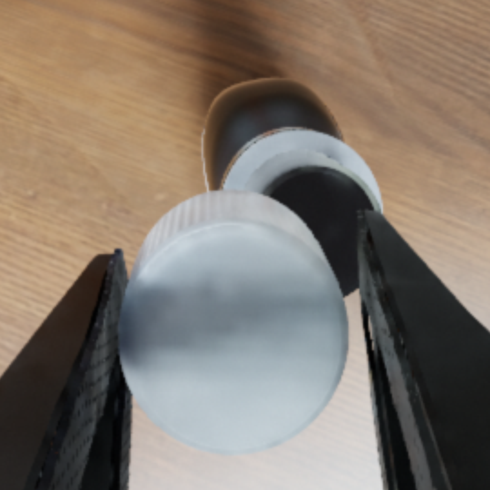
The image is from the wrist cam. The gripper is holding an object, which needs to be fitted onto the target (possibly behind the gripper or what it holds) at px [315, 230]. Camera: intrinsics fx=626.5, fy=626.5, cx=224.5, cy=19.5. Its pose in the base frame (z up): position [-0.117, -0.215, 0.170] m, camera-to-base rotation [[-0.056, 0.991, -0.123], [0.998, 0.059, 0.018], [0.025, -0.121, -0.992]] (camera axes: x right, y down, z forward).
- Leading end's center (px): [230, 289]
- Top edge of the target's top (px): [314, 158]
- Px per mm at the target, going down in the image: 6.5
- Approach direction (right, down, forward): [-0.03, 0.12, 0.99]
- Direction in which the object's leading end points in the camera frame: [-0.02, 0.04, 1.00]
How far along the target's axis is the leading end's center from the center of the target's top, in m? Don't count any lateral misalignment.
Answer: Unclear from nearly end-on: about 0.000 to 0.010 m. A look from the side would settle it.
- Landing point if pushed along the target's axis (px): [229, 282]
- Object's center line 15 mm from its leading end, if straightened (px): [234, 325]
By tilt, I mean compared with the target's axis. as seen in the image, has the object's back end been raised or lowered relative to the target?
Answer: it's been lowered.
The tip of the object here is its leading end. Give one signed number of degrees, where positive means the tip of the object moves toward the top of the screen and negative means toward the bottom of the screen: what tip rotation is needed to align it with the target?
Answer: -5
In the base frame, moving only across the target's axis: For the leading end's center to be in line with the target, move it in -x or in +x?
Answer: -x
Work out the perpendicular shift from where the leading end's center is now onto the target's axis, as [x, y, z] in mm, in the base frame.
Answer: [-8.6, 13.2, 0.0]
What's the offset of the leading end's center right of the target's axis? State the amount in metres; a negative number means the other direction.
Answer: -0.014
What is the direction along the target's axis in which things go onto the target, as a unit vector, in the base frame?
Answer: [0.00, 0.00, -1.00]
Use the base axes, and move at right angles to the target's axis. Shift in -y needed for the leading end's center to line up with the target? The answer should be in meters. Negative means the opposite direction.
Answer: -0.013
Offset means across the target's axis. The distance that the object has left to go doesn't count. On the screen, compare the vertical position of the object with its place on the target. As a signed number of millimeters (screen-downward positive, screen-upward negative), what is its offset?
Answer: +8 mm
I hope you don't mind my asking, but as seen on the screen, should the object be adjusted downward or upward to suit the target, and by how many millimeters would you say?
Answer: Upward, 8 mm
